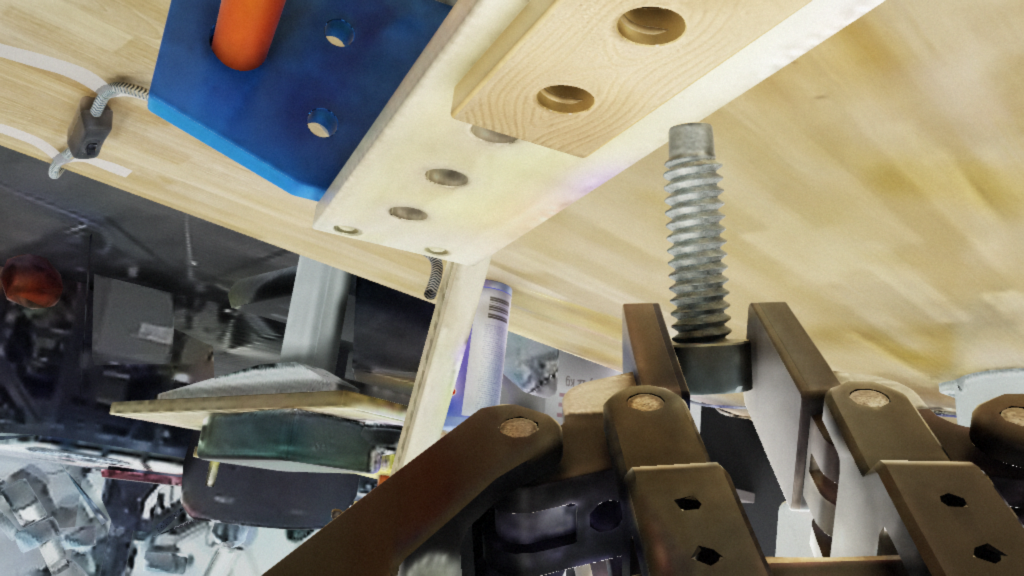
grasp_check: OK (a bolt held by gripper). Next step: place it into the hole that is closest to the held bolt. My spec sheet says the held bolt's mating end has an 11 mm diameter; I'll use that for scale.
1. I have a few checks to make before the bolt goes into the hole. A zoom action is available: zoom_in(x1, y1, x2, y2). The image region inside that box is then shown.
zoom_in(510, 0, 900, 390)
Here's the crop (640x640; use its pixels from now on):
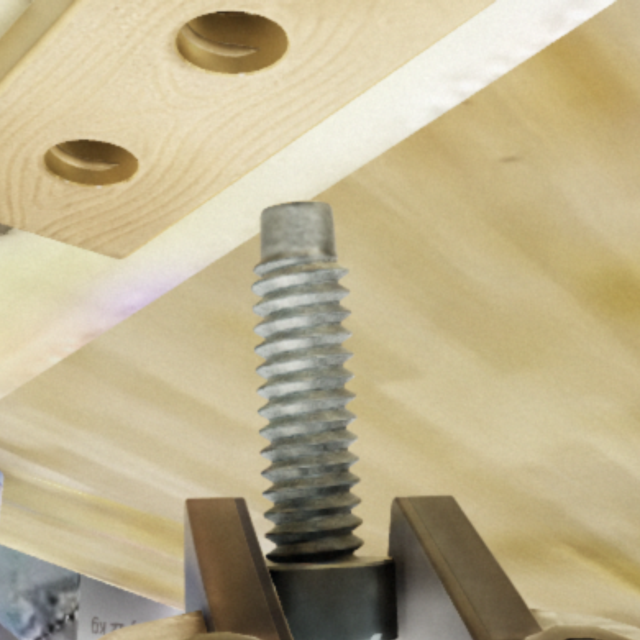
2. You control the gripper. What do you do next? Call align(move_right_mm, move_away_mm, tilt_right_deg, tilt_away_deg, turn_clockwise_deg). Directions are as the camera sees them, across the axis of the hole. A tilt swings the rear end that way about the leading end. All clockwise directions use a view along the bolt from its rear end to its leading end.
align(-8.8, -1.2, -7, -16, 0)
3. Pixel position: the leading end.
(295, 206)
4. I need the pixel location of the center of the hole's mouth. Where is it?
(231, 45)
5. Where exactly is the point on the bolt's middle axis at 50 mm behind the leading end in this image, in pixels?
(319, 632)
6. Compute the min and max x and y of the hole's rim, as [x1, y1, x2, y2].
[175, 12, 288, 75]
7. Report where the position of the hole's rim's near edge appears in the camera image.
(232, 11)
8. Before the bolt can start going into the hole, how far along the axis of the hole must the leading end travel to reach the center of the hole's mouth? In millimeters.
21 mm
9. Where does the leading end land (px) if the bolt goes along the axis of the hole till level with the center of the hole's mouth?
(304, 52)
